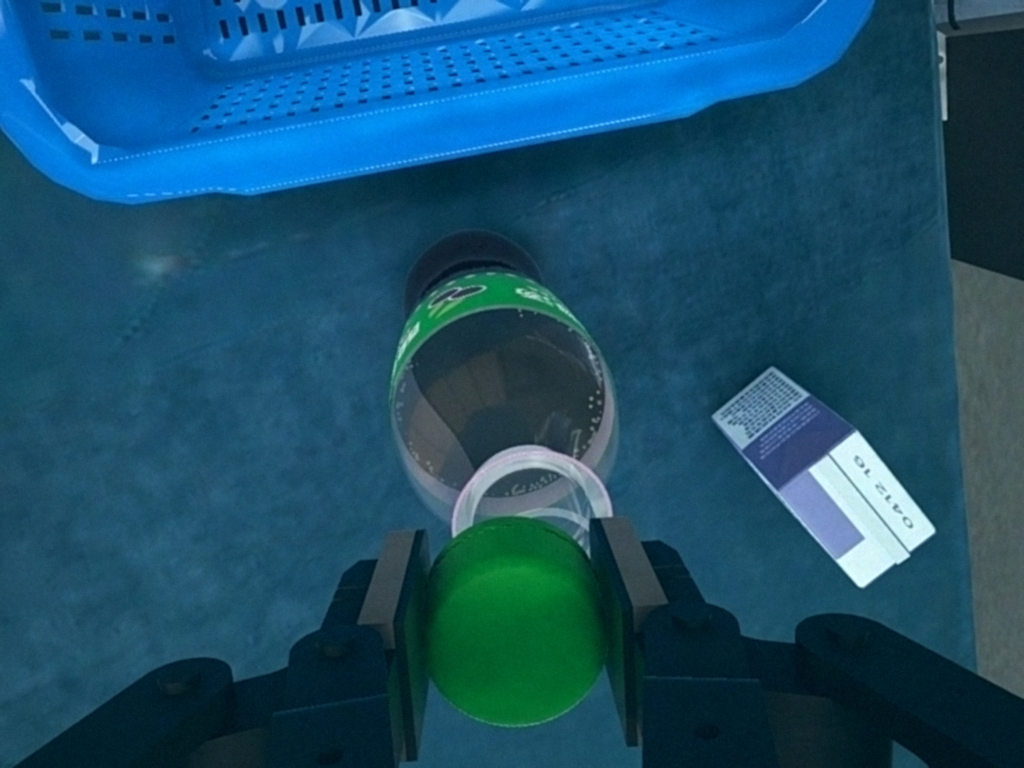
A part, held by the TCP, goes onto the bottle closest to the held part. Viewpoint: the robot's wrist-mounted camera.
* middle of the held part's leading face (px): [512, 597]
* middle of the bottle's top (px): [543, 567]
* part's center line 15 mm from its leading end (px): [515, 641]
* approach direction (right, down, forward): [-0.10, -0.32, 0.94]

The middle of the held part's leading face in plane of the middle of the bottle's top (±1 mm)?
no
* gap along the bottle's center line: 9 mm
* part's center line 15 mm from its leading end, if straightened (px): [521, 649]
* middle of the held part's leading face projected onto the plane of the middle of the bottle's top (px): [507, 570]
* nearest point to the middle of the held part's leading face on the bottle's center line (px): [550, 594]

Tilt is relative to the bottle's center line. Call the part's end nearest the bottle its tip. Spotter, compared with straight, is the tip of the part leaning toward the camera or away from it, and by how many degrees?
Away from the camera, 7°

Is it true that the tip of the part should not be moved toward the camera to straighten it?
No

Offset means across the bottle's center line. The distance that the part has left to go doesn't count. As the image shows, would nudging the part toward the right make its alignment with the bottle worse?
No

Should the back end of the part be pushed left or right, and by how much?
Right, 3°
